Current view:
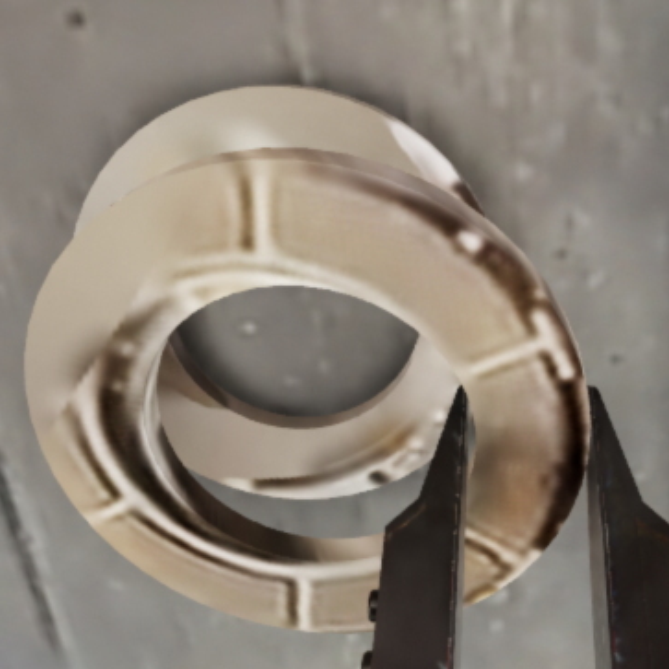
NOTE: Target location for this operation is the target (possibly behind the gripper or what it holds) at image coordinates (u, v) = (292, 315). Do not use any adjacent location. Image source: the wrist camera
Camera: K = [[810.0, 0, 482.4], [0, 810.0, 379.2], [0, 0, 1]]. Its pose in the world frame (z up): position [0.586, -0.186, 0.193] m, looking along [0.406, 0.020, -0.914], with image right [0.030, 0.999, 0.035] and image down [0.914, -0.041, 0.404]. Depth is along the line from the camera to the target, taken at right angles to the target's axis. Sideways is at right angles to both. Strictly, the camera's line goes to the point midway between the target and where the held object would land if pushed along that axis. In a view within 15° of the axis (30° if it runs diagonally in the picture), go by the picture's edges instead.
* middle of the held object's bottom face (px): x=317, y=417
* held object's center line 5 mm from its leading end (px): x=312, y=432
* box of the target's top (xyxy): [71, 85, 507, 499]
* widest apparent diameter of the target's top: 449 px
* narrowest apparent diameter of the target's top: 402 px
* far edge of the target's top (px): x=220, y=484
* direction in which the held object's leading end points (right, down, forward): [0.03, -0.51, 0.86]
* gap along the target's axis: 44.5 mm
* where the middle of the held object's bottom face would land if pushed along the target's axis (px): x=345, y=335
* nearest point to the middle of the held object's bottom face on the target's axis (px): x=249, y=393
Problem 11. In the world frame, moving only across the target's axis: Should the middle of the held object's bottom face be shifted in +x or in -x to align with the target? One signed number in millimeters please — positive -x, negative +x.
5.7
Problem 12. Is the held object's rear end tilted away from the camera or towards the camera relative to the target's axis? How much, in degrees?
away, 8°
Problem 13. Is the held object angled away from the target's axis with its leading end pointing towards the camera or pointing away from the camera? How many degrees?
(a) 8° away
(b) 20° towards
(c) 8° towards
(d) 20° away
c
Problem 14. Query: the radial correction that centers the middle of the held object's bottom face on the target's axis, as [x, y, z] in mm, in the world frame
[-5.7, -12.2, 0.0]
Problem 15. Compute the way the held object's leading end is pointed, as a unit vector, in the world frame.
[-0.11, 0.07, -0.99]
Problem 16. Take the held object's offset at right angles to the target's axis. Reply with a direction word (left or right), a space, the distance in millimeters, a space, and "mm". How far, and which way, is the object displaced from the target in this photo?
right 13.4 mm
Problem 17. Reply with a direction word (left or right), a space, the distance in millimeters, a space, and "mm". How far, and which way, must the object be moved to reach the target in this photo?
left 13.4 mm
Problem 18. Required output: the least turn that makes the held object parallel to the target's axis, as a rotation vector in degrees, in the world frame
[-4, -7, 0]
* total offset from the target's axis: 13.5 mm
